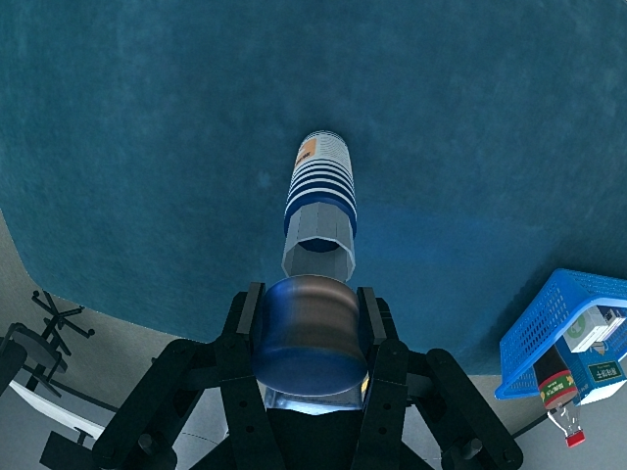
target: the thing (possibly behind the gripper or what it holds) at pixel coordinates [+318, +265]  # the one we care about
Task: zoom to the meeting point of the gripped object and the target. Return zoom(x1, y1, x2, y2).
zoom(190, 180, 400, 390)
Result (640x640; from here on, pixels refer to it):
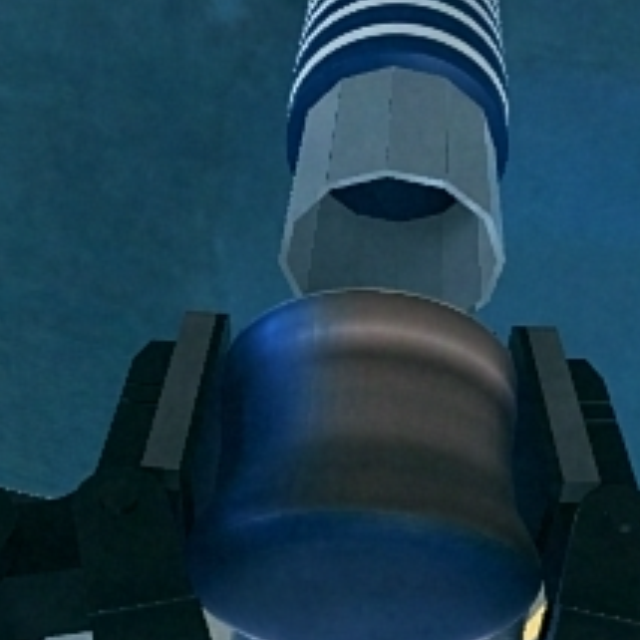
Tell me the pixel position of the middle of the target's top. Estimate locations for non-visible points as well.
x=391, y=261
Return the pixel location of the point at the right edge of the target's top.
x=504, y=268
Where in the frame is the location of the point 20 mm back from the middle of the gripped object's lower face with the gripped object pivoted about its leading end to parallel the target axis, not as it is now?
x=362, y=489
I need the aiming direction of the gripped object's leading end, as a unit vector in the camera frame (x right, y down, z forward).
[0.03, -0.64, 0.77]
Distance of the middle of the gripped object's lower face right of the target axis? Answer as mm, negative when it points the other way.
-2.4
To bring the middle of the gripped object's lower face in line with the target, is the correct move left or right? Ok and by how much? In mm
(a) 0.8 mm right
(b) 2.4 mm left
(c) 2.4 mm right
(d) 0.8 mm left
c
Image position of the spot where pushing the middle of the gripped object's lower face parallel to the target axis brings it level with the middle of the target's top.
x=377, y=271
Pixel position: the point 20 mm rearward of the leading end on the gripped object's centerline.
x=364, y=494
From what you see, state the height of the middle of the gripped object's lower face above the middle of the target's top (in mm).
27.7
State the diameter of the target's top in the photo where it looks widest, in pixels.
225
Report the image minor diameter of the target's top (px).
168
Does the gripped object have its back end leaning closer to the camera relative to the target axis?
No
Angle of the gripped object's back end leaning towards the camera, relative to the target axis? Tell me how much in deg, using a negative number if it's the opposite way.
-4.2
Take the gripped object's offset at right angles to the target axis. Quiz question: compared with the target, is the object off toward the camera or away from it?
Away from it
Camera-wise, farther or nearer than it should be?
Farther
